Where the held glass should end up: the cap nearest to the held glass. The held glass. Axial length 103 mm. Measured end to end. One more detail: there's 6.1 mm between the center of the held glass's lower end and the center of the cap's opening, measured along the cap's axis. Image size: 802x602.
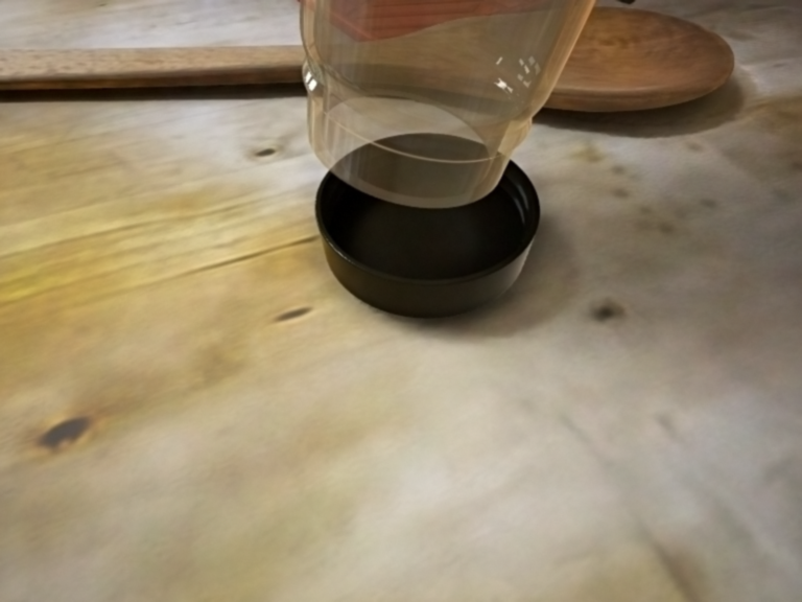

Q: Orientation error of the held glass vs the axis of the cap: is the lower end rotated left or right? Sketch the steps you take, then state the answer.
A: Lower end at (408, 141)
20 mm back along its center line: (431, 45)
If it were straight, that would be at (409, 44)
The difference has a component of 22.1 px right
At about 5.36 px/mm, that's 22.1 / 5.36 = 4.1 mm
Its top leans asin(4.1 / 20) = 12° that way, so its lower end points left
Final answer: left
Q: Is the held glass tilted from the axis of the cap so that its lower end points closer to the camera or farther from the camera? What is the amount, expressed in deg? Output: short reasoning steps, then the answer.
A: If it were straight, the held glass would be seen about 57° from end-on
It's seen about 59° from end-on
Its top leans 59 - 57 = 2° farther from the camera, so its lower end points closer to the camera
Final answer: closer, 2 deg
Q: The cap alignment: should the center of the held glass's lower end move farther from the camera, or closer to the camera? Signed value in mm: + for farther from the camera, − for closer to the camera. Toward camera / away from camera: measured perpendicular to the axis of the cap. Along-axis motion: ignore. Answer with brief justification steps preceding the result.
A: Lower end at (408, 141), cap at (426, 196)
Gap along the axis ≈ 6.1 mm
Pushed straight in, it lands at (408, 164)
Its miss has a component of 31.8 px farther from the camera
Scale that way ≈ 2.81 px/mm
Offset = 31.8 / 2.81 = 11.3 mm
Final answer: -11.3
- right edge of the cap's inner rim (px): (534, 199)
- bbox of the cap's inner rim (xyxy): [320, 135, 534, 280]
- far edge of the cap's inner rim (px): (427, 134)
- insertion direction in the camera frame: [0.01, 0.58, 0.81]
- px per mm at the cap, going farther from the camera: 3.0
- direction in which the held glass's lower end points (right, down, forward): [-0.20, 0.59, 0.78]
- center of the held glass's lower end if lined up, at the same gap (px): (428, 173)
